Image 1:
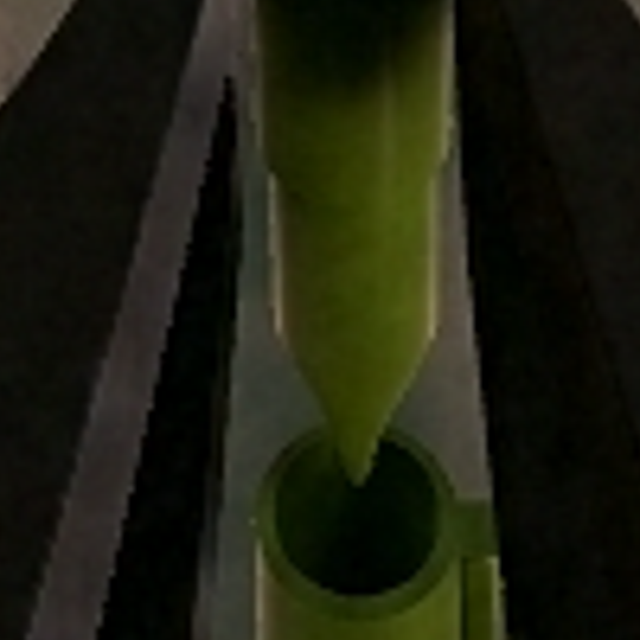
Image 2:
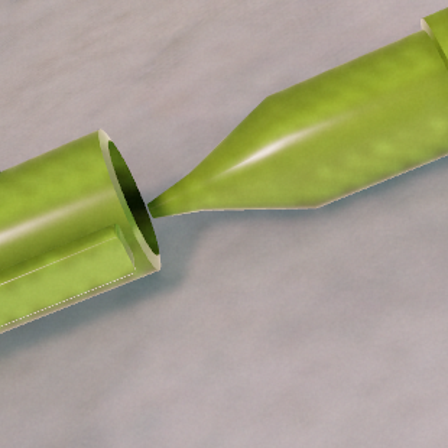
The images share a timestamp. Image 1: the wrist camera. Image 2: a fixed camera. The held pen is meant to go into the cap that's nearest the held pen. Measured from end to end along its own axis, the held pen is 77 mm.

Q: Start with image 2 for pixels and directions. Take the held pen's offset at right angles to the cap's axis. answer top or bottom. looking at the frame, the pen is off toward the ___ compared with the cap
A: bottom
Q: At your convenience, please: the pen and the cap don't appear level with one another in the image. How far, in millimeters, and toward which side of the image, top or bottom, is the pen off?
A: Toward the bottom, 1.9 mm
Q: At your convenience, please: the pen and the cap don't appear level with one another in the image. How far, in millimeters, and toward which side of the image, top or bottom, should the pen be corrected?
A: Toward the top, 1.9 mm
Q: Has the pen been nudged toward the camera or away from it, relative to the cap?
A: Away from it
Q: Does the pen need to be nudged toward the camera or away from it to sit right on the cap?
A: Toward it
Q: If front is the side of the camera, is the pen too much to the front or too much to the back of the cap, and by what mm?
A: Too much to the back, 0.9 mm.
